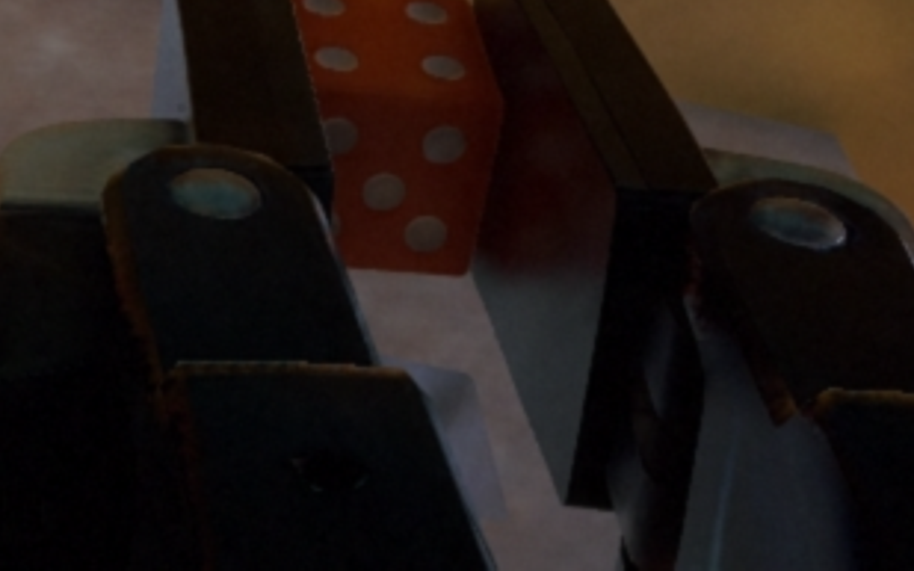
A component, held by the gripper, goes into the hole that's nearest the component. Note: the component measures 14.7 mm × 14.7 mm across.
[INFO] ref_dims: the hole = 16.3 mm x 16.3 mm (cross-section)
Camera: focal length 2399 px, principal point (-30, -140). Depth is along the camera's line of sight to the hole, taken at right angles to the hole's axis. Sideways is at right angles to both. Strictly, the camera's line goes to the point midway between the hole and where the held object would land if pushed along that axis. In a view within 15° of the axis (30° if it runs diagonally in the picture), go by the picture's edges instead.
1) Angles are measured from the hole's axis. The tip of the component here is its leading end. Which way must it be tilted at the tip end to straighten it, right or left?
left

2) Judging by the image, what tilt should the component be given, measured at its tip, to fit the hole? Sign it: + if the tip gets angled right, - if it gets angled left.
-9°

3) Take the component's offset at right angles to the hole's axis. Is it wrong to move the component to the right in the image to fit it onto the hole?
No

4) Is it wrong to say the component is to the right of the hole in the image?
Yes
